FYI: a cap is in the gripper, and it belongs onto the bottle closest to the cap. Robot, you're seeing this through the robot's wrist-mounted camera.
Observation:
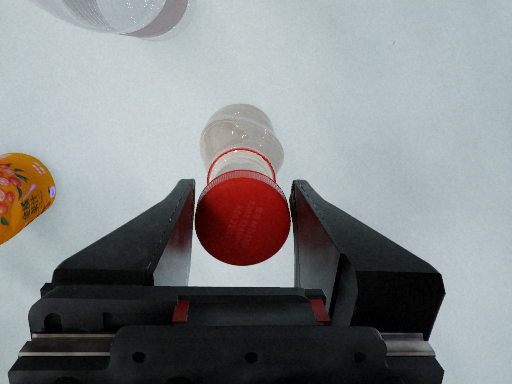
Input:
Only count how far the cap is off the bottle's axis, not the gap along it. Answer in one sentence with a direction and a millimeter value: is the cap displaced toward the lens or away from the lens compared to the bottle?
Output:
It is displaced 6 mm toward the lens.

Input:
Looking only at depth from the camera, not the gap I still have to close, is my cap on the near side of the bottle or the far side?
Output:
It's on the near side.

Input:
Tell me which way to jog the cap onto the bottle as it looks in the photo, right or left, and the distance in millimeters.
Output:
Left, 1 millimeter

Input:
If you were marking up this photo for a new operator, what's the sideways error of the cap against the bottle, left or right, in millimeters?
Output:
Right, 1 mm

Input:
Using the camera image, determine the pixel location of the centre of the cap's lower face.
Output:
[242, 213]

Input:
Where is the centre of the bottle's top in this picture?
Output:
[241, 188]

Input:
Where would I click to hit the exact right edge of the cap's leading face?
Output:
[288, 215]

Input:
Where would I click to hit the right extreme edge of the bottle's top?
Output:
[272, 190]

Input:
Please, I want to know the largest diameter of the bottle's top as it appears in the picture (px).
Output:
62 px

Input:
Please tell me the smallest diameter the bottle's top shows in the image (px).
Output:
57 px

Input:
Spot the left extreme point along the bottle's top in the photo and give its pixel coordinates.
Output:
[209, 187]

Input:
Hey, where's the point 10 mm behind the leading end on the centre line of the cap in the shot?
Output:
[242, 223]

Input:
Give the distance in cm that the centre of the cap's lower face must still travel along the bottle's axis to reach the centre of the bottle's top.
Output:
4.6 cm

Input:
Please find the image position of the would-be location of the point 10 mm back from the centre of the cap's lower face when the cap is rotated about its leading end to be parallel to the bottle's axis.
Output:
[242, 223]
